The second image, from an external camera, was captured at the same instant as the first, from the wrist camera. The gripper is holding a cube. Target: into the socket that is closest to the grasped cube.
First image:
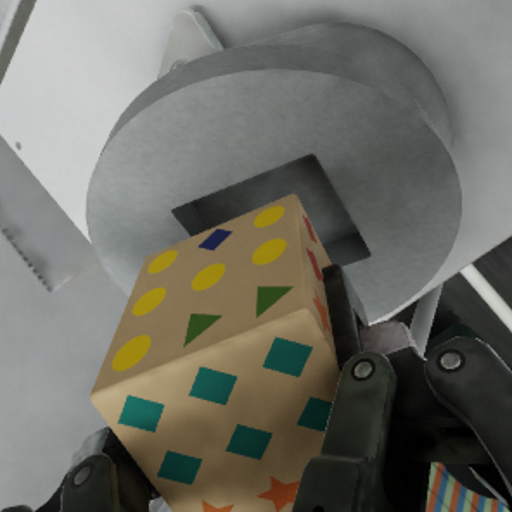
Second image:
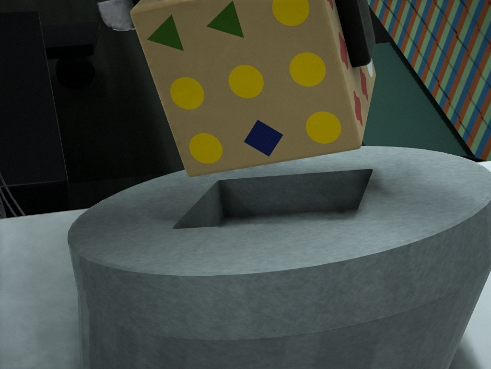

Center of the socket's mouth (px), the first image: (275,234)
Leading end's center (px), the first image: (255,288)
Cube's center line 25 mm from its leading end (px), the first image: (253,341)
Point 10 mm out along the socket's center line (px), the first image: (275,253)
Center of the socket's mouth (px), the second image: (278,196)
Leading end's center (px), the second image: (286,125)
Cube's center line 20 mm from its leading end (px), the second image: (271,71)
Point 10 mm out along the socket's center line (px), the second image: (275,169)
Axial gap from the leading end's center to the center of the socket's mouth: 25.8 mm
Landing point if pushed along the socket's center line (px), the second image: (296,198)
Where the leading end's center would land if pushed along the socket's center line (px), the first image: (255,234)
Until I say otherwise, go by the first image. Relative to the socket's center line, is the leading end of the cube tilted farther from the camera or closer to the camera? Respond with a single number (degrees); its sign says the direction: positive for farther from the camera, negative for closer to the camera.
15
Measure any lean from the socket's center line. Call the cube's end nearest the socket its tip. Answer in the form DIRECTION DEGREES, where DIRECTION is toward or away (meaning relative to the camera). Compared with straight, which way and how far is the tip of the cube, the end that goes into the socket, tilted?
away 15
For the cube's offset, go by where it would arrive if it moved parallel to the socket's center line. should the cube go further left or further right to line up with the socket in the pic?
further right
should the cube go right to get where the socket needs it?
yes
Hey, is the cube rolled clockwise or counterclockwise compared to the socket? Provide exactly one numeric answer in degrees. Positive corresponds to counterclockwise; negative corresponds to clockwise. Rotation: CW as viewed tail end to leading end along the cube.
-1
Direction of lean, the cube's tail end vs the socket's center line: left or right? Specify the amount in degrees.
1 deg left
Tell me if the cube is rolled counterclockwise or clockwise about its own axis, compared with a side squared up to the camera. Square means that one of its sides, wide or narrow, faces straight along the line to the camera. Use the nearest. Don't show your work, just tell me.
Counterclockwise
